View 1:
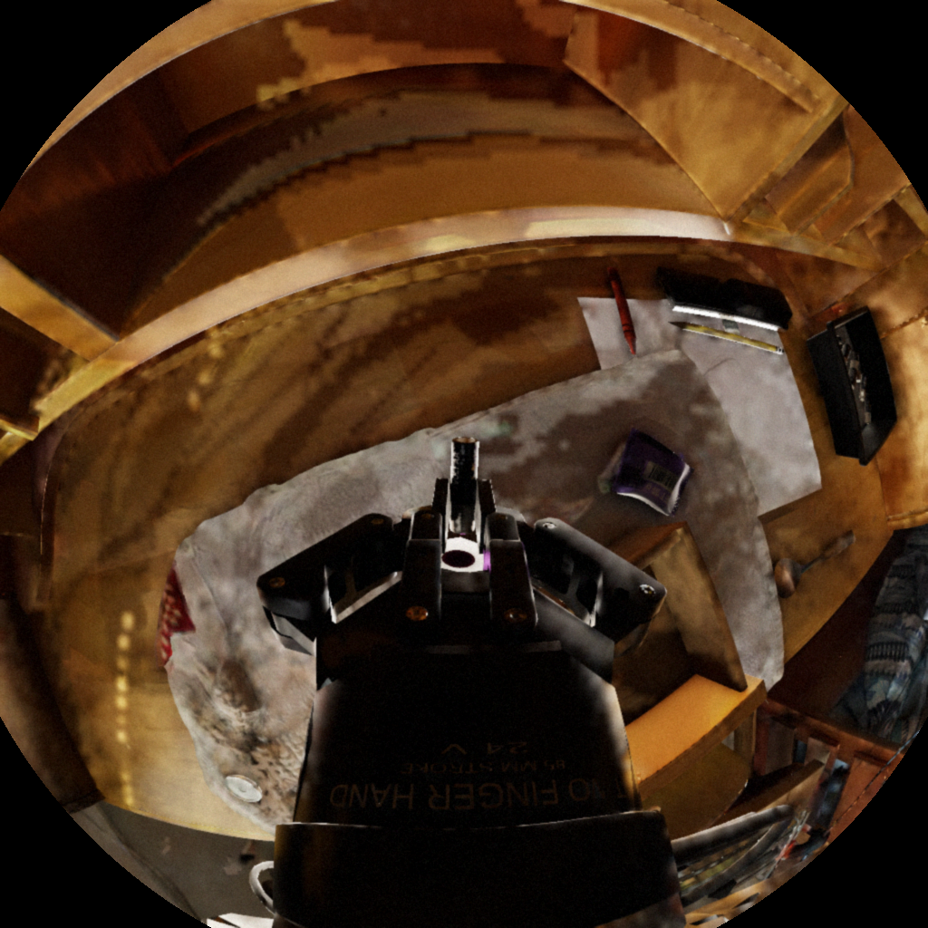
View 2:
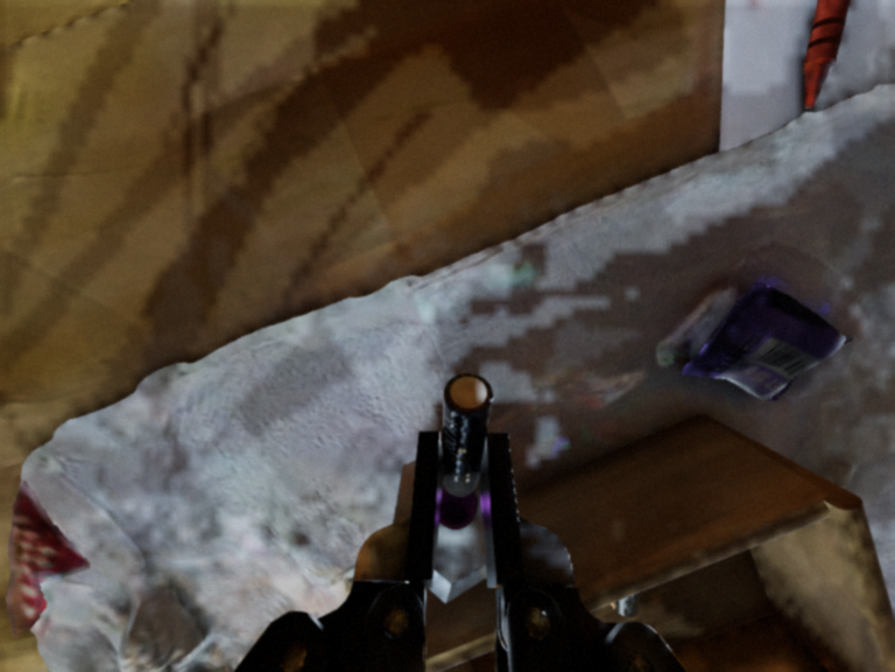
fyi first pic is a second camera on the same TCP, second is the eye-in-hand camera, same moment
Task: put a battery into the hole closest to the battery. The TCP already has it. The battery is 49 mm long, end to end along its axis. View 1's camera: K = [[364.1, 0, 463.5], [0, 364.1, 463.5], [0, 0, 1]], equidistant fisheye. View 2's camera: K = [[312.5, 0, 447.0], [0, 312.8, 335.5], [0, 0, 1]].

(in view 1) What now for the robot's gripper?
Shift the battery 1.7 mm toward the camera. Then guide it straight in.
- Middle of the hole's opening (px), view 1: (458, 558)
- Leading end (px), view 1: (461, 530)
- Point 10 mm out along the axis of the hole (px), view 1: (459, 542)
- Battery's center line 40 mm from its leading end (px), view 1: (467, 458)
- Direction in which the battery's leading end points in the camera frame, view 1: [-0.07, 0.95, 0.29]
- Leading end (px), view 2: (459, 478)
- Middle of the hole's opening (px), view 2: (454, 502)
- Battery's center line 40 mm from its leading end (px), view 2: (471, 415)
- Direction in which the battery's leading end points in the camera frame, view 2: [-0.05, 0.75, 0.66]
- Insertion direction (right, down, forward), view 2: [-0.07, 0.76, 0.65]
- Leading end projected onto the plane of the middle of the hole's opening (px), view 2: (455, 497)
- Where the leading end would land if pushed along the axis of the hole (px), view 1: (459, 557)
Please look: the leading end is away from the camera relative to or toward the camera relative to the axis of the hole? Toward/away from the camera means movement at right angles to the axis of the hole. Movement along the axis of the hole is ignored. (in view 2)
Away
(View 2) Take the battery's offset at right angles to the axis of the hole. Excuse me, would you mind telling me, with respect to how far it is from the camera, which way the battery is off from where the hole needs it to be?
Too far from the camera
